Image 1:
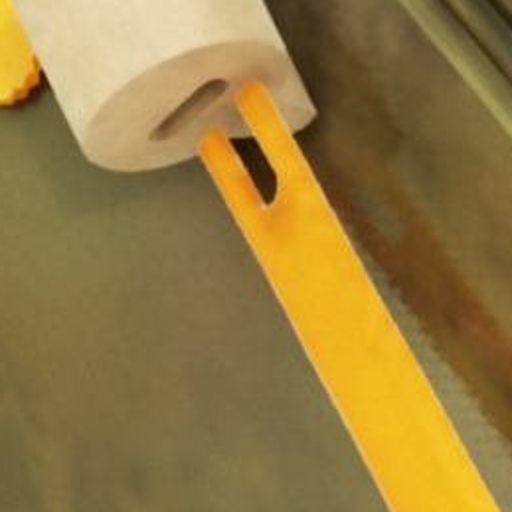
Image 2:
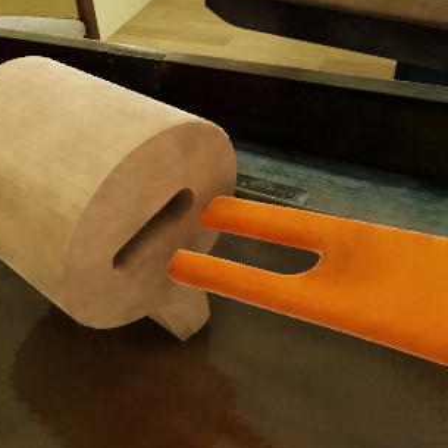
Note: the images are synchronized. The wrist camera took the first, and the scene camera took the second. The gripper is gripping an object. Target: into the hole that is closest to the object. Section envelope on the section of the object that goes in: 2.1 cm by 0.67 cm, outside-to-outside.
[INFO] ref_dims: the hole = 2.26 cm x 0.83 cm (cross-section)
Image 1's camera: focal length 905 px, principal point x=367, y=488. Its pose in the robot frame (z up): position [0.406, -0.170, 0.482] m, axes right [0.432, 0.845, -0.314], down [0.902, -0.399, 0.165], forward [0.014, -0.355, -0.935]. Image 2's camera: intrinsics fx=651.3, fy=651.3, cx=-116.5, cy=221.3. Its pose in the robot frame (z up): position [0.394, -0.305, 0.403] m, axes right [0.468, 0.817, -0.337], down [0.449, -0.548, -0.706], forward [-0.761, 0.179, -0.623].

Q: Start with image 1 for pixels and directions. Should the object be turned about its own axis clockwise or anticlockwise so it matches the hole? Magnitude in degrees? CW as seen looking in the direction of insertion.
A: 0 degrees

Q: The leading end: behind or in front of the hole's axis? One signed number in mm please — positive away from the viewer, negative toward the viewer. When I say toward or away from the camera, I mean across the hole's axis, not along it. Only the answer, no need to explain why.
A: +1.8

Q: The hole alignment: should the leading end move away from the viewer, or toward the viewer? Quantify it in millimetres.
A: Toward, 1.8 mm

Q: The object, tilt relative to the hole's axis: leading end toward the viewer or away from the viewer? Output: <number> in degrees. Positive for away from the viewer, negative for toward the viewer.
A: +15

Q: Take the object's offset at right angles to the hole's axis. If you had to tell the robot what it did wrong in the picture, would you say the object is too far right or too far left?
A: I'd say it's too far right.

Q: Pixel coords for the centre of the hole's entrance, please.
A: x=188, y=111

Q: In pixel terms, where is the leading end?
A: x=228, y=114

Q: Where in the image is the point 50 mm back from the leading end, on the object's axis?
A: x=332, y=301

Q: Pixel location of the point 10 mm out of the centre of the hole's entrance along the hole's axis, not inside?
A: x=209, y=153

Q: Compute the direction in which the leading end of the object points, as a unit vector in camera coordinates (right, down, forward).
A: [-0.45, -0.85, 0.25]

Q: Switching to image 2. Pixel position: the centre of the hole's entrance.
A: x=153, y=232

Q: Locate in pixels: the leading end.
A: x=192, y=237

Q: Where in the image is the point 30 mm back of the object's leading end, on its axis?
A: x=354, y=276

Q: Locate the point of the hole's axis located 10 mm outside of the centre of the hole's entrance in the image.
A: x=195, y=256

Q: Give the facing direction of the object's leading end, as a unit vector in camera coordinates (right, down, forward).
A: [-0.48, -0.19, 0.86]

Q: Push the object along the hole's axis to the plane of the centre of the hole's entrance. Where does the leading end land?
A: x=177, y=229

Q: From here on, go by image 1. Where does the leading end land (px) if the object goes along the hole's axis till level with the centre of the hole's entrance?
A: x=221, y=99

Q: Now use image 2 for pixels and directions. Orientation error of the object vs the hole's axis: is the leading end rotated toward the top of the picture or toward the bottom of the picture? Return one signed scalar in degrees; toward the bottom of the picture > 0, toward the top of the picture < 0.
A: +14

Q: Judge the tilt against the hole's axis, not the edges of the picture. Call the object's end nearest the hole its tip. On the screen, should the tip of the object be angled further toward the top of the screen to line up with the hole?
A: Yes
